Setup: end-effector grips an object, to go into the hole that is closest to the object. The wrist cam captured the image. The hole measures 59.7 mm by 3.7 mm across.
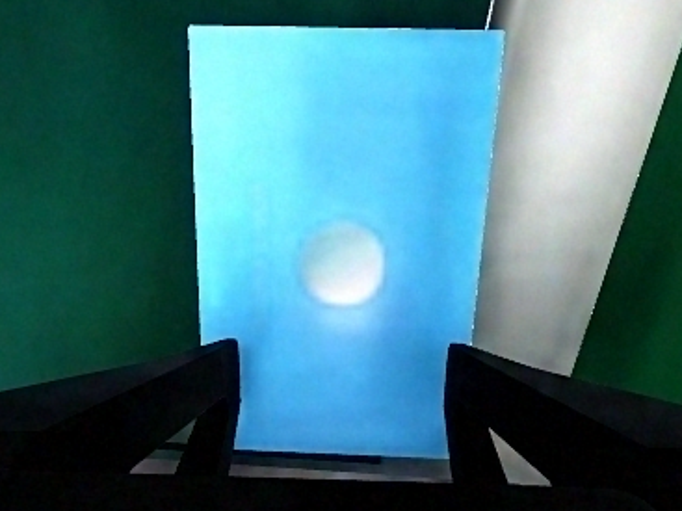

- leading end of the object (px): (330, 452)
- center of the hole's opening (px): (254, 451)
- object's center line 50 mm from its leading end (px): (338, 229)
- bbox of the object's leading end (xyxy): [204, 446, 458, 459]
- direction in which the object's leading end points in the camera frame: [-0.02, 0.95, 0.31]
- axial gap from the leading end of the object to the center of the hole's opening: 2.2 mm
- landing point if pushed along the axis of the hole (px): (330, 461)
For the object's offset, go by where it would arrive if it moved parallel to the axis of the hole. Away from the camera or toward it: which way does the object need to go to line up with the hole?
away
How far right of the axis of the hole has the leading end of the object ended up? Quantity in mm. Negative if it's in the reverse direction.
17.6
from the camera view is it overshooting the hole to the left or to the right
to the right
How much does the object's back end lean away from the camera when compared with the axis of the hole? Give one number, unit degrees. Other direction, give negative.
1
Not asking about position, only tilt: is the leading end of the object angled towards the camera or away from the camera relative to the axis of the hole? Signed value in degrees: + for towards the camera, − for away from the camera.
1
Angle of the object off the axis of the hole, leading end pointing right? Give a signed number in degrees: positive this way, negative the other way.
-1
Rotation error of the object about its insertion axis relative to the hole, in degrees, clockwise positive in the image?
-4
